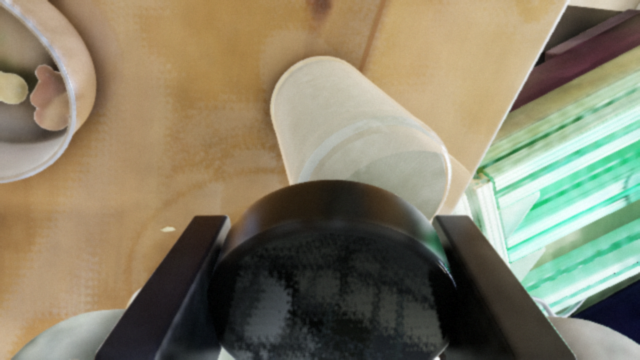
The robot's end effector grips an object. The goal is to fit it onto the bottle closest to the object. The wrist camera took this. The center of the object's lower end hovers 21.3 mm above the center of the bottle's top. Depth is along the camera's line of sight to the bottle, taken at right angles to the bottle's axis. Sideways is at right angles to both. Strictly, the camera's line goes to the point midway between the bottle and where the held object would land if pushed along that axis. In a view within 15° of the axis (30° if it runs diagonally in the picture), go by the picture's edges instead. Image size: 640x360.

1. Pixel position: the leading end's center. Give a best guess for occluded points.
[331, 272]

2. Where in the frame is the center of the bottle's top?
[379, 198]

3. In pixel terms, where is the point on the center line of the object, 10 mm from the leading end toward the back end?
[331, 313]

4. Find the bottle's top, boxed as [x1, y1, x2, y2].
[309, 132, 444, 253]

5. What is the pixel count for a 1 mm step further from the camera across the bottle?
3.0

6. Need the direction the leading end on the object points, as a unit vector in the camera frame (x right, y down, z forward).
[0.03, -0.51, 0.86]

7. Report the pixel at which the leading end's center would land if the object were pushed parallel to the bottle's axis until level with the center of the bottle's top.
[312, 213]

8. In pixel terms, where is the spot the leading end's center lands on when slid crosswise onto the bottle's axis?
[414, 253]

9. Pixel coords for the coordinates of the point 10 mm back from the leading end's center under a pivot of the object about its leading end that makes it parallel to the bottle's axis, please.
[344, 311]

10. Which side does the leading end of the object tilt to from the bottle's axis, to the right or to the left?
Right

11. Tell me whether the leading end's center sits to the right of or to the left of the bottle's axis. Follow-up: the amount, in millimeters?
Left, 17.3 mm

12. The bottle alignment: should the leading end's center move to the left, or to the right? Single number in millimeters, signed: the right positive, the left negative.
17.3
